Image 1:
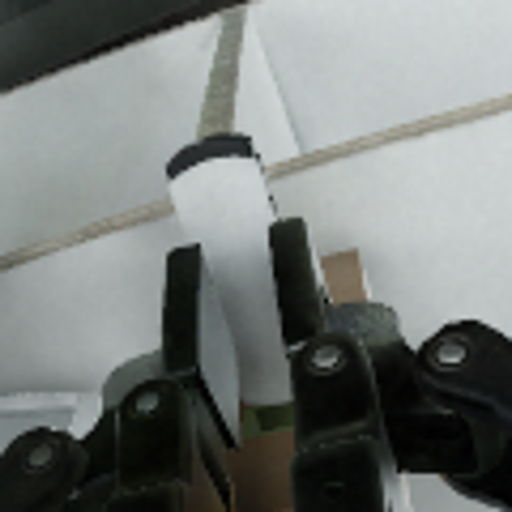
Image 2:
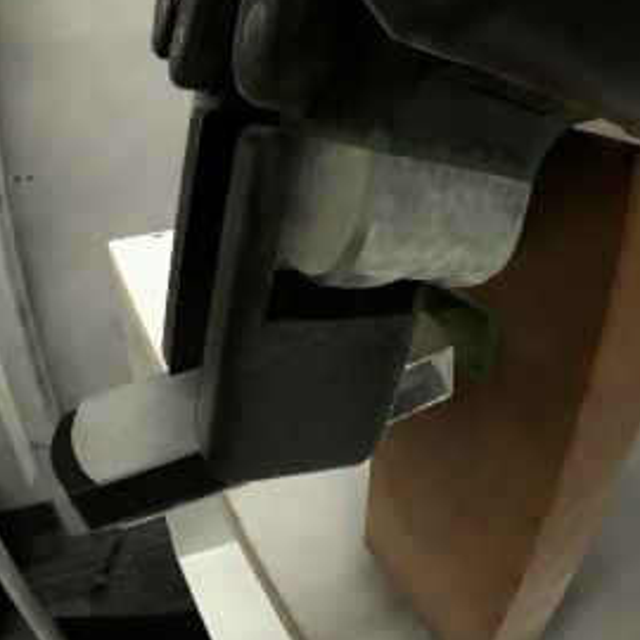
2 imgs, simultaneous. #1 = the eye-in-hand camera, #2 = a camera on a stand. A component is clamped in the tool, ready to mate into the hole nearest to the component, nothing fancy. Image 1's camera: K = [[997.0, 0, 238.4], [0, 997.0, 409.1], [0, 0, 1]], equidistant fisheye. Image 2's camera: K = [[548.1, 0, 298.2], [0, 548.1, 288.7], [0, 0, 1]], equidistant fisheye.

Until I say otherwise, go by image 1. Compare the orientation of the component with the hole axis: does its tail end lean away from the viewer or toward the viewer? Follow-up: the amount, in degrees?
7° away

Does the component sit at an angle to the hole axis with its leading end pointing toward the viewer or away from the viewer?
toward

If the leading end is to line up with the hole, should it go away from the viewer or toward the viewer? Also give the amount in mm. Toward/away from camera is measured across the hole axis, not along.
2 mm toward

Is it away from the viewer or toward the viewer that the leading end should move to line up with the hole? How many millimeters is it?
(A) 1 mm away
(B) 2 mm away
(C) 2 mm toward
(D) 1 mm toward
C

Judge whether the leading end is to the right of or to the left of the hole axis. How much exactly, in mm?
0 mm
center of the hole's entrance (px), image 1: (296, 411)
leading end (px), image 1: (290, 400)
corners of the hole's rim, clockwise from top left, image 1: (253, 409), (338, 388), (340, 413), (252, 435)
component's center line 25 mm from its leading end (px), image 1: (254, 288)
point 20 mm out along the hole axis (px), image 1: (267, 328)
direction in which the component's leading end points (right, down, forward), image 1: [0.30, 0.87, 0.40]
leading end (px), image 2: (436, 333)
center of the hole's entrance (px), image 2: (444, 318)
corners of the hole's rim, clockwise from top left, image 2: (412, 268), (488, 316), (479, 375), (408, 321)
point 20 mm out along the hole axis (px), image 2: (324, 350)
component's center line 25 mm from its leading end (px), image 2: (282, 395)
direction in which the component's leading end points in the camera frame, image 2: [0.90, -0.30, 0.31]
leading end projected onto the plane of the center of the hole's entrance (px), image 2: (446, 331)
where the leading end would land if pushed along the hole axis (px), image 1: (292, 407)
